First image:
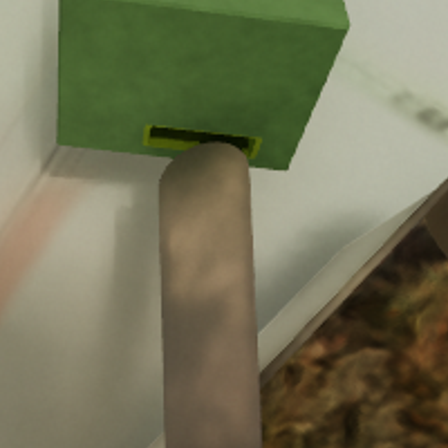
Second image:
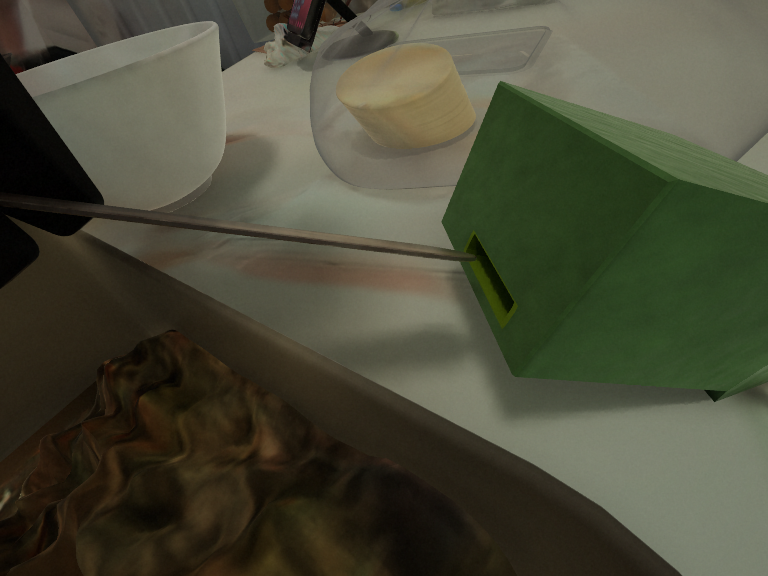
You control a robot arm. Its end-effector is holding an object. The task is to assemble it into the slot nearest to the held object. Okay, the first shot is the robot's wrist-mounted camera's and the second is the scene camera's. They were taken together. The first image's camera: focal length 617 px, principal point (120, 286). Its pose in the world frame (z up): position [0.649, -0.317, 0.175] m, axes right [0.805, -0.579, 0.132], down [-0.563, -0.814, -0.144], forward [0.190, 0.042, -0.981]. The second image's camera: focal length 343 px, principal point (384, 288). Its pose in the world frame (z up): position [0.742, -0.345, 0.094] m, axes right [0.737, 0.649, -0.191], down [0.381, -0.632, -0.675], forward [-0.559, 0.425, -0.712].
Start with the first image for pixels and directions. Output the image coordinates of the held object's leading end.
(201, 145)

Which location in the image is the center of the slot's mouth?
(201, 141)

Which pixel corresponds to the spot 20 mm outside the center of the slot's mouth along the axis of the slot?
(202, 201)

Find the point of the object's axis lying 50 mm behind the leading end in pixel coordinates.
(208, 331)

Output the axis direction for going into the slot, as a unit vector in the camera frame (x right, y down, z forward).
[0.06, -0.81, 0.58]

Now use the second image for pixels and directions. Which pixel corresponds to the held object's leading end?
(470, 256)

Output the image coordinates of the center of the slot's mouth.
(486, 274)

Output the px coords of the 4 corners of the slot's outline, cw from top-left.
(474, 233), (514, 303), (500, 324), (465, 252)

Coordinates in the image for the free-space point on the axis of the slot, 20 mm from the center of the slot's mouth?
(404, 261)

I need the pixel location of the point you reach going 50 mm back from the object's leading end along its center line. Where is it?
(229, 226)

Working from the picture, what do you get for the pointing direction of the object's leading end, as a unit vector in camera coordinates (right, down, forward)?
[0.97, 0.09, 0.24]

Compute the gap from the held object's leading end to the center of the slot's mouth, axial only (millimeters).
5 mm

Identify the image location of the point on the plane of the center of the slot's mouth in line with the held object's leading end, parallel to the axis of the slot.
(492, 259)

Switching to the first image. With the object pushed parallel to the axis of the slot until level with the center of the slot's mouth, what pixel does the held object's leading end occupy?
(201, 129)

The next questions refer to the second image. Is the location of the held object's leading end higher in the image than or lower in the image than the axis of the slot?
Higher

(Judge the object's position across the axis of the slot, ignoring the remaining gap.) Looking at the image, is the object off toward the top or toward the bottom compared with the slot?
It's off toward the top of the image.

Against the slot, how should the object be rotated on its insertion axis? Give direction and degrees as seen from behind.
Clockwise 28°

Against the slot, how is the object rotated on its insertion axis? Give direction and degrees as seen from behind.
Anticlockwise 28°

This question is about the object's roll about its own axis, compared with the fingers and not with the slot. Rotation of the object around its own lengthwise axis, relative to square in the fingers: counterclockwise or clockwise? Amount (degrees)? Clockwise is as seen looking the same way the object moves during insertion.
Counterclockwise, 20°

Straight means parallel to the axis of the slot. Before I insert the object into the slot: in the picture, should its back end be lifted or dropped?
Lifted

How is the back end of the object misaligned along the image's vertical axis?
Tilted down
